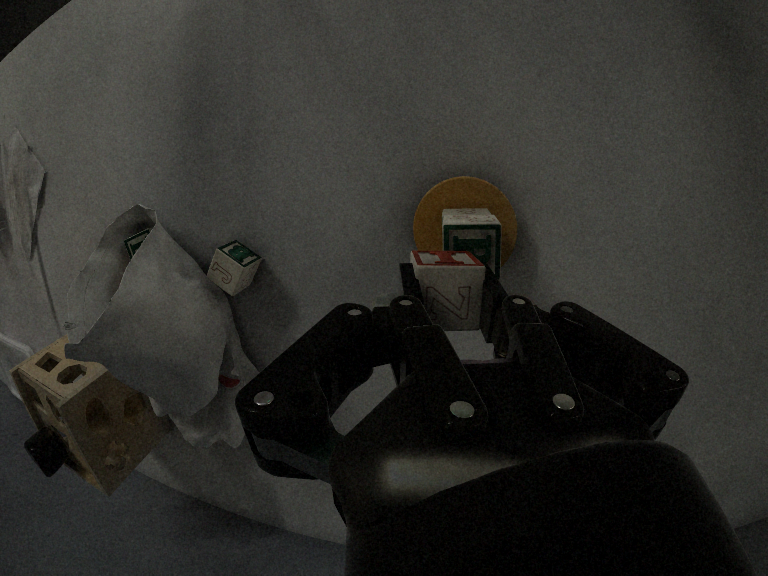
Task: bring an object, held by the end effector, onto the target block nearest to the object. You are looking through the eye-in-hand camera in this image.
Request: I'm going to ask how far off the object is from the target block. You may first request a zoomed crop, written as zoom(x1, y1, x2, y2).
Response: zoom(370, 180, 550, 360)
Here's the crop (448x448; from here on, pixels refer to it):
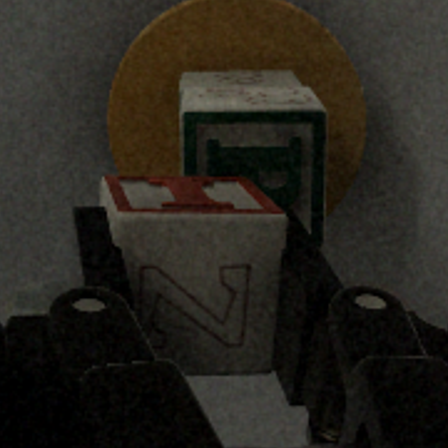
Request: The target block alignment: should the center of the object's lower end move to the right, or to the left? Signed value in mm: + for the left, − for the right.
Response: -17
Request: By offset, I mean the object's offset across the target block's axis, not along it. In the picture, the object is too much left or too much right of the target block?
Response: Too much left
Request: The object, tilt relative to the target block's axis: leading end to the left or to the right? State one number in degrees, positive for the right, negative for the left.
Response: -11
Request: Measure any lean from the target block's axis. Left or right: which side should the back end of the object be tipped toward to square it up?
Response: Left
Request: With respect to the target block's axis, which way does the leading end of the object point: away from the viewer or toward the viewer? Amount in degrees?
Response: 1 degree away
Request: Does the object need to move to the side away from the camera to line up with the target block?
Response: No
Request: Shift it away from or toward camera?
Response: Toward
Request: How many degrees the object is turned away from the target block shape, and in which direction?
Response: 4° clockwise
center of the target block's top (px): [254, 180]
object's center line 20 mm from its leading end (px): [189, 279]
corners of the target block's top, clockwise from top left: [179, 108], [328, 107], [325, 251], [182, 251]
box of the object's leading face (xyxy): [97, 174, 248, 317]
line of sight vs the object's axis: 19 degrees
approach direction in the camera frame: [0.18, -0.34, 0.92]
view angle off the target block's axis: 15 degrees
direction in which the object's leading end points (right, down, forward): [-0.01, -0.31, 0.95]
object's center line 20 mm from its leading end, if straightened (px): [168, 282]
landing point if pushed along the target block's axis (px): [173, 239]
